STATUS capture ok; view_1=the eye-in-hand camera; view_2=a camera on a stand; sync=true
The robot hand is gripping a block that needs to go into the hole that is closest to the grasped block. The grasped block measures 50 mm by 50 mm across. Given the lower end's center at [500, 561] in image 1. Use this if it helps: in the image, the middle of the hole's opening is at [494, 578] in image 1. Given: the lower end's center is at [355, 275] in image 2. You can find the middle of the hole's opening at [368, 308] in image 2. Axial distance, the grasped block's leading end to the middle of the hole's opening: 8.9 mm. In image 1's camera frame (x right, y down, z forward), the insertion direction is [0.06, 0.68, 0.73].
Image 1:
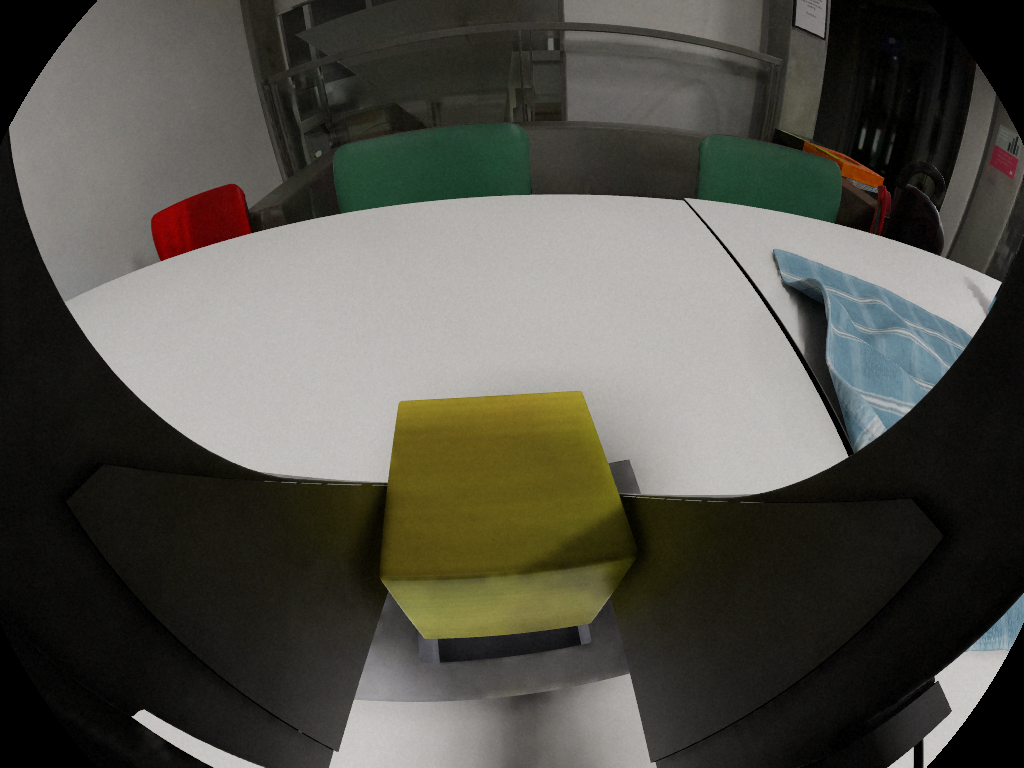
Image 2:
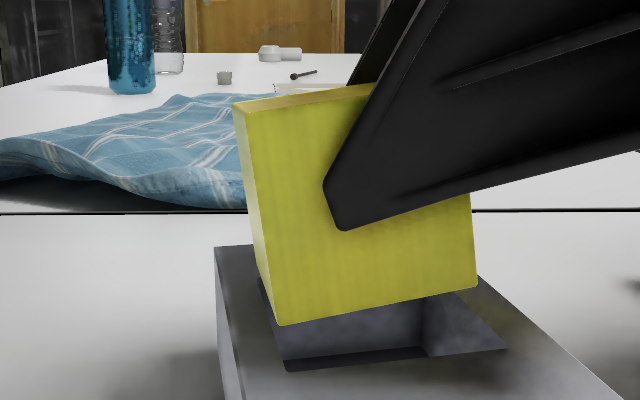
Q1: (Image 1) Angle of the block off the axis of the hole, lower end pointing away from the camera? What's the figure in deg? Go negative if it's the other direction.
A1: -5.9
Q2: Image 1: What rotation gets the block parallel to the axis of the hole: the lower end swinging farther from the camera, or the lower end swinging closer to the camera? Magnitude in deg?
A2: 5.9 degrees farther
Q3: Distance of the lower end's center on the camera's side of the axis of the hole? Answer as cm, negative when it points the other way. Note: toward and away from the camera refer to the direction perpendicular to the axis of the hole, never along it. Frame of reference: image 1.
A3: -0.24
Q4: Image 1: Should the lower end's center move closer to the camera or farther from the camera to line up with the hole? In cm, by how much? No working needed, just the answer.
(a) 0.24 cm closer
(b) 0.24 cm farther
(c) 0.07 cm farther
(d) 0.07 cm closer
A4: a
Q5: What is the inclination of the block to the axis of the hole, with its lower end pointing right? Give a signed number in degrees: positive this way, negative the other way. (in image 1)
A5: -6.6
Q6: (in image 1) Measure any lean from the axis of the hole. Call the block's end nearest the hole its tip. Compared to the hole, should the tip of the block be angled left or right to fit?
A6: Right.
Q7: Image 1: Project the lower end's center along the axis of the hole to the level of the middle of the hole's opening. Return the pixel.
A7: [502, 569]
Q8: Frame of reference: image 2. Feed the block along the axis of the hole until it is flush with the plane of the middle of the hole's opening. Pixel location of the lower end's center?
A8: [354, 305]
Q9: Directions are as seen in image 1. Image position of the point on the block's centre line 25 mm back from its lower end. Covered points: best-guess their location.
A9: [500, 524]
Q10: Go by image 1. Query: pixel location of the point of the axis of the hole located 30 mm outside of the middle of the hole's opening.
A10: [484, 552]
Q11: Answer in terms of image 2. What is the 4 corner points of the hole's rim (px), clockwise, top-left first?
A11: [255, 277], [425, 264], [510, 347], [286, 372]
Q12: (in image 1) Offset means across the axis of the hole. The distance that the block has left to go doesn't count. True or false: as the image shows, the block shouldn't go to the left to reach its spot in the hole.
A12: False
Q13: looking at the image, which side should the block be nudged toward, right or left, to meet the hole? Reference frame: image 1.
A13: left
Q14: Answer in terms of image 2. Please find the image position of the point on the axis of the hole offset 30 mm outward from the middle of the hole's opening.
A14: [372, 204]
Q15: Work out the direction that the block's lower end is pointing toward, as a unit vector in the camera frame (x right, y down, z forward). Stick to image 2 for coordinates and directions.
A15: [0.13, 0.97, 0.22]
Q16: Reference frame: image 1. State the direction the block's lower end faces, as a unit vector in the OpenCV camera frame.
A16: [-0.02, 0.77, 0.64]
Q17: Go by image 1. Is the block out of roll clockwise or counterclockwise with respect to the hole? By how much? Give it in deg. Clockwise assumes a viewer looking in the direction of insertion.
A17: 1.2 degrees clockwise
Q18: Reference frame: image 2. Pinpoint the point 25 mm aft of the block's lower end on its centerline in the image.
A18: [344, 187]
